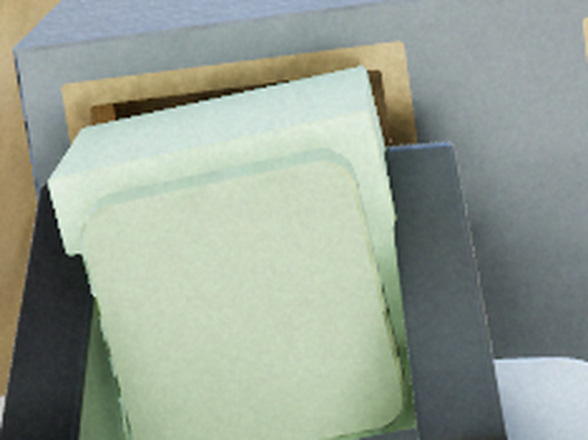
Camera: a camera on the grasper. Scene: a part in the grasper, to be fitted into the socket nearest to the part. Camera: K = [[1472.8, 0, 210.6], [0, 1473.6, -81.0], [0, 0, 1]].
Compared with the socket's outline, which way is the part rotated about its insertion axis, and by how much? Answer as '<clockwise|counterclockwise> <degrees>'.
counterclockwise 5

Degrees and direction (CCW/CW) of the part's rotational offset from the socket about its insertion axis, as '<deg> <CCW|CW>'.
5 CCW

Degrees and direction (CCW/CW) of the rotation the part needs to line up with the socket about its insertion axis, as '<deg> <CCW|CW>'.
5 CW

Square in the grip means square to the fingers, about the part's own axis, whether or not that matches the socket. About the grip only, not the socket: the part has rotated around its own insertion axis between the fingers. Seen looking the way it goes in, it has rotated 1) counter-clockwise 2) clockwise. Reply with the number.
1

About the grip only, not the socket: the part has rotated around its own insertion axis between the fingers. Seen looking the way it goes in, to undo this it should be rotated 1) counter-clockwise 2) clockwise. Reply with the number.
2

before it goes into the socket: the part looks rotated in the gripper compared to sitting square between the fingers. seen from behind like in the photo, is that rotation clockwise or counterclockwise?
counterclockwise
